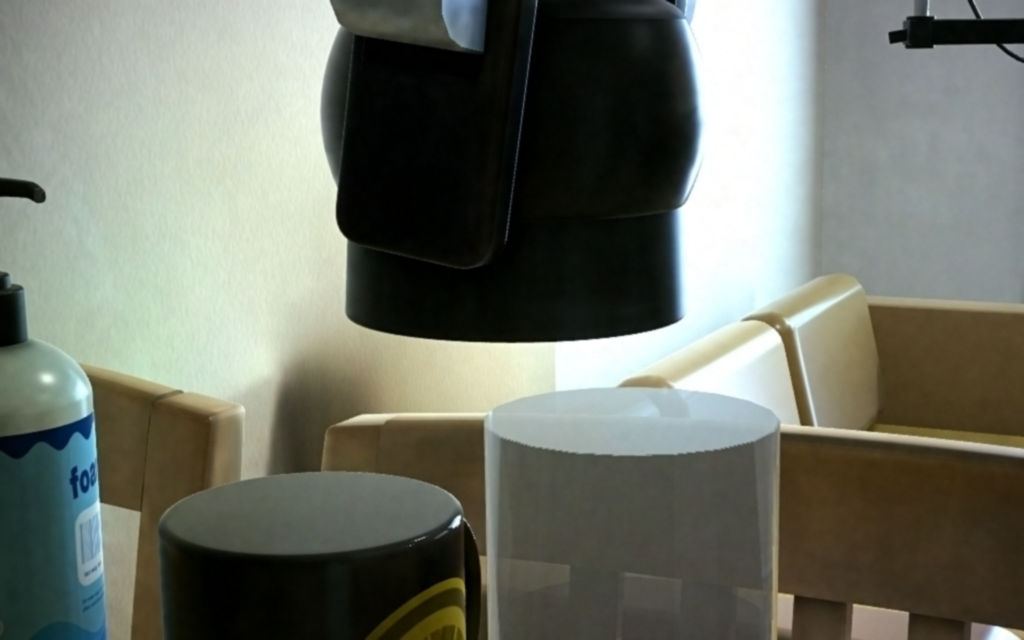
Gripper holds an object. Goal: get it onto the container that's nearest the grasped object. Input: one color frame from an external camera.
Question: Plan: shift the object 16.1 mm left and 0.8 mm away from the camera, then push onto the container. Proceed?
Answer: Not yet. That move goes the wrong way. Move the object 16.1 mm right and 0.8 mm away from the camera. Then guide it straight on.
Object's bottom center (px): [515, 312]
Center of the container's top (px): [630, 417]
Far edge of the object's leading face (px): [521, 286]
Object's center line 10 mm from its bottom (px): [515, 241]
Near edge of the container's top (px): [636, 455]
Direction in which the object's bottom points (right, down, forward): [0.00, 0.99, 0.17]
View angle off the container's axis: 77°
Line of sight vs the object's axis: 80°
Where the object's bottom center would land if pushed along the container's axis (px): [517, 419]
